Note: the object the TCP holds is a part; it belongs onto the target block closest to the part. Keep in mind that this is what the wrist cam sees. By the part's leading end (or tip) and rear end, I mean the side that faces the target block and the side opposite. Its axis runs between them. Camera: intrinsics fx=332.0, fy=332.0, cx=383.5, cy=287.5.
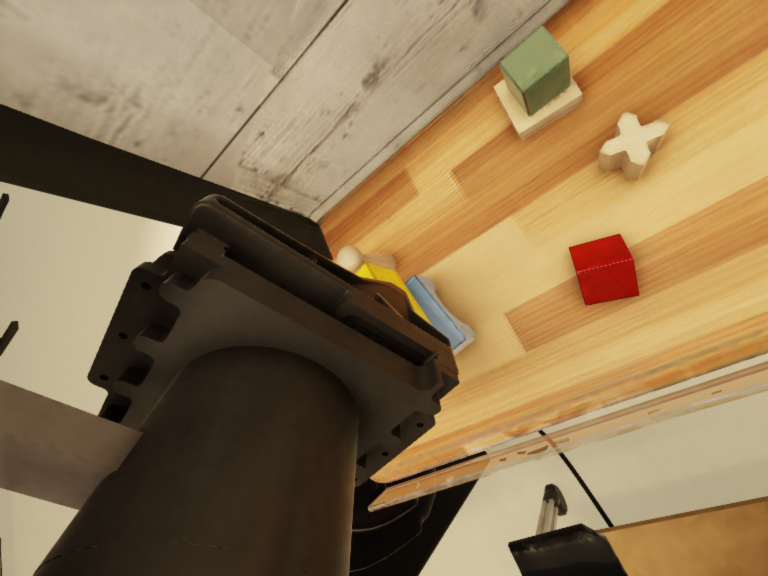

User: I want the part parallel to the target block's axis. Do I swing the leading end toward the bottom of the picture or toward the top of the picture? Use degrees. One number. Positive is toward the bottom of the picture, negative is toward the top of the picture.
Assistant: -7
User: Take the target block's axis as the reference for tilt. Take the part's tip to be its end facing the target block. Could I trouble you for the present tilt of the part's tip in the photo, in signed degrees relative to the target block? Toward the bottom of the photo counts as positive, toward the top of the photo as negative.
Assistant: +7°
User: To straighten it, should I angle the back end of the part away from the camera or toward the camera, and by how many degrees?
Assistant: Toward the camera, 12 degrees
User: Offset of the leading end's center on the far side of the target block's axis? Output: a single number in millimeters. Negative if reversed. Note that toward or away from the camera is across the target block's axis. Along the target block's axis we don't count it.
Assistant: -0.4
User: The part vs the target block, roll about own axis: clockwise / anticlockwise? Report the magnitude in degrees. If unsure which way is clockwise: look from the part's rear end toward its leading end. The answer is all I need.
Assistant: Anticlockwise, 2°
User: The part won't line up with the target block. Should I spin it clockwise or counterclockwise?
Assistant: Spin it 2° clockwise.
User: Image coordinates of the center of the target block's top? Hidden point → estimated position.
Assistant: (424, 318)
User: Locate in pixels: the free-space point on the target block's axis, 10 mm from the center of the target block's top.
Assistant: (418, 318)
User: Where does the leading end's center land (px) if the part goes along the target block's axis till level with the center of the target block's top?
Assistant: (424, 318)
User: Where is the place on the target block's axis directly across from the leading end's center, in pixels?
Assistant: (403, 318)
